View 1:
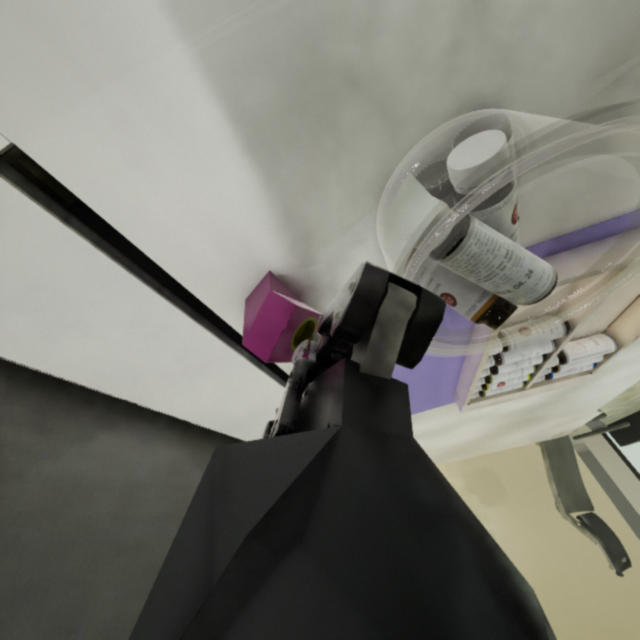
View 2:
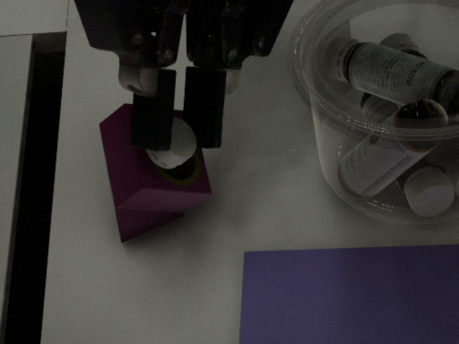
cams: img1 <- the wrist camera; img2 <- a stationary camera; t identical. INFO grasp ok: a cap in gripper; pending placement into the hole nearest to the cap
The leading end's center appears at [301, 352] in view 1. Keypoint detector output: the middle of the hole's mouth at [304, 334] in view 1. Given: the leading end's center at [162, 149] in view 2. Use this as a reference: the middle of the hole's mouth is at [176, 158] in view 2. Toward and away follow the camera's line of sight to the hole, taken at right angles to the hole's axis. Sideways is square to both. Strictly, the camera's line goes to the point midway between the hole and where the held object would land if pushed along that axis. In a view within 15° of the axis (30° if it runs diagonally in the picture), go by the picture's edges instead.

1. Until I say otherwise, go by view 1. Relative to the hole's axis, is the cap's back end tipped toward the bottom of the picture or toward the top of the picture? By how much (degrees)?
up, 0.8°
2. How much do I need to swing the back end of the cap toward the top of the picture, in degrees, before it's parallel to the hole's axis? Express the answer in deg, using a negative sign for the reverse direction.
-0.8
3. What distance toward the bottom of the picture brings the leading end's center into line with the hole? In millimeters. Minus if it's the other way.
-11.5
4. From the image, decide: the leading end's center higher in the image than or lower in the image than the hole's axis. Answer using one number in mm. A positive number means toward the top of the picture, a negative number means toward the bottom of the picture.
-11.5
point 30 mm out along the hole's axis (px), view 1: [338, 356]
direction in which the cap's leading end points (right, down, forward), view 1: [-0.77, -0.44, 0.46]
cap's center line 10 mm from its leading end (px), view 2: [174, 140]
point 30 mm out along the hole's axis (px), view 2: [212, 131]
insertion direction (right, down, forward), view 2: [-0.60, 0.41, 0.69]
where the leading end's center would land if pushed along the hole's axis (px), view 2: [156, 154]
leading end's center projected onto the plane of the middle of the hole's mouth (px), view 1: [296, 348]
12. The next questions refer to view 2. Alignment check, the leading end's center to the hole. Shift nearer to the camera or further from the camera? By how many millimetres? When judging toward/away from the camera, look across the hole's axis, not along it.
further, 9.0 mm
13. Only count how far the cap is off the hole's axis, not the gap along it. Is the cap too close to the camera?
Yes.
